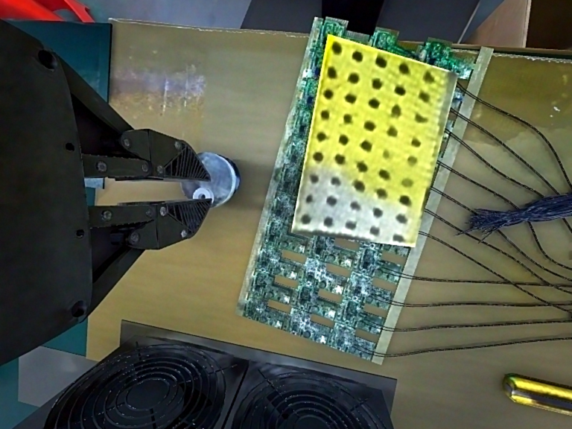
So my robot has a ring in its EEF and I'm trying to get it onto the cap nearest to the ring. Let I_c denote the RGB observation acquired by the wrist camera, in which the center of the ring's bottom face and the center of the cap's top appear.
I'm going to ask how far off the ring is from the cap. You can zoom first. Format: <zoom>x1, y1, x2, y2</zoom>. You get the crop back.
<zoom>140, 120, 300, 280</zoom>
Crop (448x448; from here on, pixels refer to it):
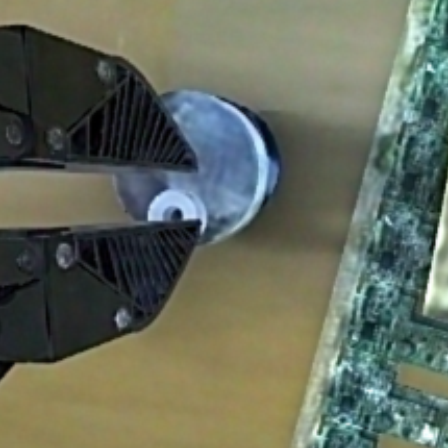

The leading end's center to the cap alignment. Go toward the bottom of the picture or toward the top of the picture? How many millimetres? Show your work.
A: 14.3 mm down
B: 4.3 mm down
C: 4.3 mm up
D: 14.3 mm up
Leading end at [180, 217], cap at [182, 168]
Gap along the axis ≈ 5.1 mm
Pushed straight on, it lands at [188, 217]
Its miss has a component of 48.3 px toward the bottom of the picture
Scale that way ≈ 3.37 px/mm
Offset = 48.3 / 3.37 = 14.3 mm
So: D

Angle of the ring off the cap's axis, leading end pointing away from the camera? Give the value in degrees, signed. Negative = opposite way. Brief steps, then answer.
If it were straight, the ring would be seen about 26° from end-on
It's seen about 25° from end-on
Its tail end leans 26 - 25 = 1° nearer to the camera, so its leading end points further from the camera
So: 1

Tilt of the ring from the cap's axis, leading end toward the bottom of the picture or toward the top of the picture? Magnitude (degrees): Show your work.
Leading end at [180, 217]
10 mm back along its center line: [164, 214]
If it were straight, that would be at [163, 218]
The difference has a component of 3.9 px toward the top of the picture
At about 3.62 px/mm, that's 3.9 / 3.62 = 1.1 mm
Its tail end leans asin(1.1 / 10) = 6° that way, so its leading end points toward the bottom of the picture
So: down, 6°

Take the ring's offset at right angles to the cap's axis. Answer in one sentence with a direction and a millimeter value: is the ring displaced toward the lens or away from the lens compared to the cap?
It is displaced 2.1 mm toward the lens.

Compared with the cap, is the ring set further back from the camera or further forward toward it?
Further forward
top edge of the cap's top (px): [184, 89]
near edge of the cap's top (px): [257, 172]
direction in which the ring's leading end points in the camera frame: [0.10, 0.02, 0.99]
